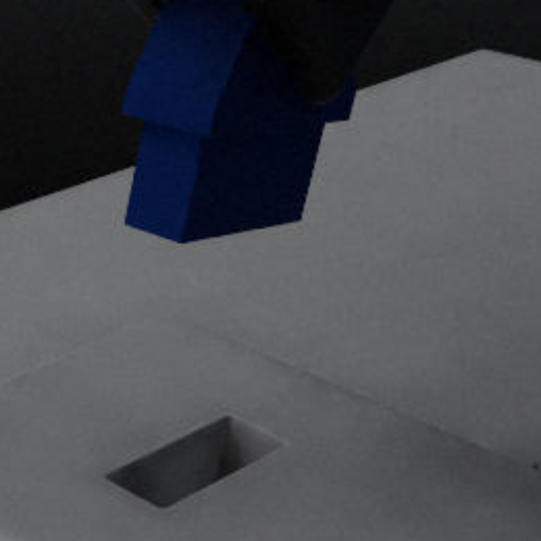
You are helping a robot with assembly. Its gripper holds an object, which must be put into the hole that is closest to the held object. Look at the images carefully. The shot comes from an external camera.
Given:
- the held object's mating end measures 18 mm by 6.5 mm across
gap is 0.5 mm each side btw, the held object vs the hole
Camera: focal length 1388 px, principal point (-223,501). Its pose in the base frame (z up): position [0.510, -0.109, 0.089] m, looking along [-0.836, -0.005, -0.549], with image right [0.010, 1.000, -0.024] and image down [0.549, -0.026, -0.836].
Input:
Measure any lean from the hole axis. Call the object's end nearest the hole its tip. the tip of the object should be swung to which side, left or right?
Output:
right
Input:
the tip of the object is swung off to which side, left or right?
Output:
left
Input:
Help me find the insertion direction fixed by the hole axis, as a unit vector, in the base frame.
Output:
[0.00, 0.00, -1.00]
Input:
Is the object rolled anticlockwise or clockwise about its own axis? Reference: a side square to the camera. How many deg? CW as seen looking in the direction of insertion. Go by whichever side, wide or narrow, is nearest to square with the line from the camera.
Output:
33.9° clockwise
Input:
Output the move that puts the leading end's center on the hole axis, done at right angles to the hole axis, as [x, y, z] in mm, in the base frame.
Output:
[1.6, 1.5, 0.0]
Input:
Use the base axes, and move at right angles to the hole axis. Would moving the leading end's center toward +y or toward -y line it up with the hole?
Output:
+y
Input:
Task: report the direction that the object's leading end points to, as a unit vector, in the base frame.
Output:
[0.11, -0.10, -0.99]
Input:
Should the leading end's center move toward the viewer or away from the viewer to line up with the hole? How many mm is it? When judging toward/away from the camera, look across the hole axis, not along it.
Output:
1.0 mm toward
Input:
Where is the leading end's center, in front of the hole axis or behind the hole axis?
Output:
Behind
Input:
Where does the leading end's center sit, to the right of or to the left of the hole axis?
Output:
Left
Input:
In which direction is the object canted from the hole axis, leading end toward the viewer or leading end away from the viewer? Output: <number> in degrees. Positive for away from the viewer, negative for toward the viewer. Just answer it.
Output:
-7.6
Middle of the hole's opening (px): (197,458)
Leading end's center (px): (214,222)
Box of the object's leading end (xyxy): [123, 203, 301, 243]
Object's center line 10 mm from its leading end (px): (238,112)
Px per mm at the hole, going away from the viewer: 5.0
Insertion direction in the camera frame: [0.02, 0.84, 0.55]
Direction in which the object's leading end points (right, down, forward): [-0.07, 0.89, 0.45]
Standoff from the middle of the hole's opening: 24.6 mm
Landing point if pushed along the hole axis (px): (178,451)
